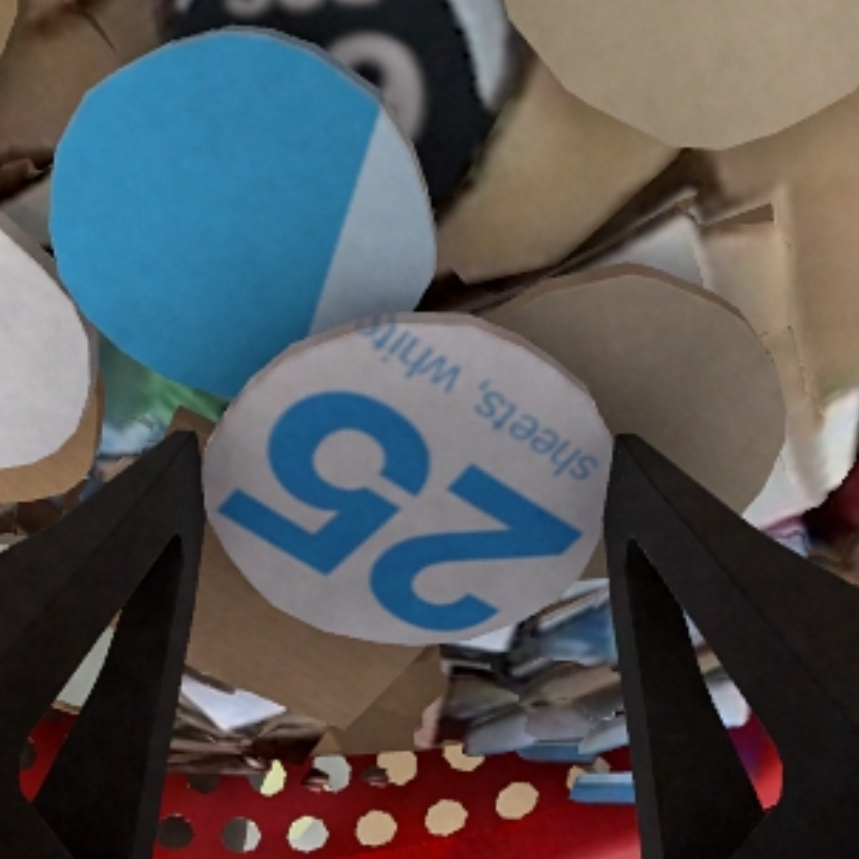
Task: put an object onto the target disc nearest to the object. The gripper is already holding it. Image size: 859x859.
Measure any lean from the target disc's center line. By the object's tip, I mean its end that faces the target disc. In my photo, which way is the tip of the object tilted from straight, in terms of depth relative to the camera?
Away from the camera
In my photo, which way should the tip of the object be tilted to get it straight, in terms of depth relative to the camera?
Toward the camera
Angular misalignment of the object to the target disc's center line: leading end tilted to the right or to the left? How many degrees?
Left, 5.6°
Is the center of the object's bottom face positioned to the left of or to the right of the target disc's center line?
Left
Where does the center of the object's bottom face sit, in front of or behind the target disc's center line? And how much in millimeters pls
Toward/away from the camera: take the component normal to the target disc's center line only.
Behind, 3.1 mm
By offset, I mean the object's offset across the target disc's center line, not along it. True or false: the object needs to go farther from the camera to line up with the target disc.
False
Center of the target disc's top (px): (600, 452)
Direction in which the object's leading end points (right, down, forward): [0.03, -0.32, 0.95]
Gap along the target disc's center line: 4.1 mm
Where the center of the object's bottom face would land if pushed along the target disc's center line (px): (411, 473)
